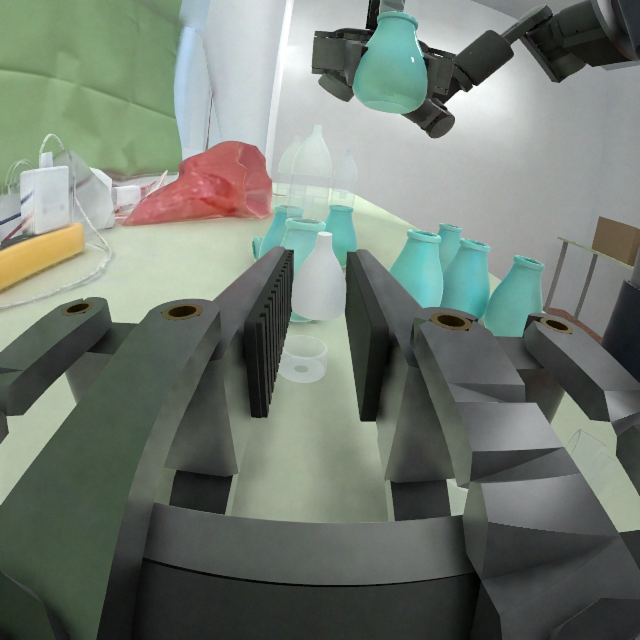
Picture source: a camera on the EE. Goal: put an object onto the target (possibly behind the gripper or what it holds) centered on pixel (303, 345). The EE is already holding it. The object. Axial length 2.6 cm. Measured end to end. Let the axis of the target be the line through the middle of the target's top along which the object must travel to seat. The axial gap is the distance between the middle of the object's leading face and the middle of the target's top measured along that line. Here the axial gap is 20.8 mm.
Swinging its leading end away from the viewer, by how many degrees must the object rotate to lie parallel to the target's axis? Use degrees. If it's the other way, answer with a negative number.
-7
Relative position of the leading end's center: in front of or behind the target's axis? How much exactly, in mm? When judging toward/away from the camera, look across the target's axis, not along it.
In front, 7.6 mm
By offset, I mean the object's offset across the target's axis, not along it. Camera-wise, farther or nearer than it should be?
Nearer
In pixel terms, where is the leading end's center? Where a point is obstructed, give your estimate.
(317, 305)
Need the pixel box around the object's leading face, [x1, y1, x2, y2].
[289, 292, 346, 320]
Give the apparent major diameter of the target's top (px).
49 px
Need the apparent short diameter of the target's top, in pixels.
24 px
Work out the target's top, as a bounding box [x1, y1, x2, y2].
[279, 334, 327, 358]
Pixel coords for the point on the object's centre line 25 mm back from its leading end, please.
(324, 236)
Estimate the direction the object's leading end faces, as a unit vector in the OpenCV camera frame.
[-0.09, 0.84, 0.53]
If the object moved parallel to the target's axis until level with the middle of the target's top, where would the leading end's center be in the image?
(311, 356)
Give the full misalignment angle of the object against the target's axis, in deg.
7°
